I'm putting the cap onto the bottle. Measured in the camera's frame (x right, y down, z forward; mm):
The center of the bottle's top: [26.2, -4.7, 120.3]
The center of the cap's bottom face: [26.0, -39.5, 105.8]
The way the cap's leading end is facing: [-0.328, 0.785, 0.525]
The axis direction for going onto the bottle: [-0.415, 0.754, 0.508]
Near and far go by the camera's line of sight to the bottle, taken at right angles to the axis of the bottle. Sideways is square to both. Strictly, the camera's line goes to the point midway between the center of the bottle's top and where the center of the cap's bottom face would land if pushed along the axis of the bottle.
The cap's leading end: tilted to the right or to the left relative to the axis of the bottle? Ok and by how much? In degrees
5 deg right
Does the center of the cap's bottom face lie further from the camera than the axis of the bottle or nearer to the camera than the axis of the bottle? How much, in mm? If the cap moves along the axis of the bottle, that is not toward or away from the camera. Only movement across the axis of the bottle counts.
1.1 mm further
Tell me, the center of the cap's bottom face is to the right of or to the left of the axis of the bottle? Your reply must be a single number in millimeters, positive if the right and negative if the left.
-17.2
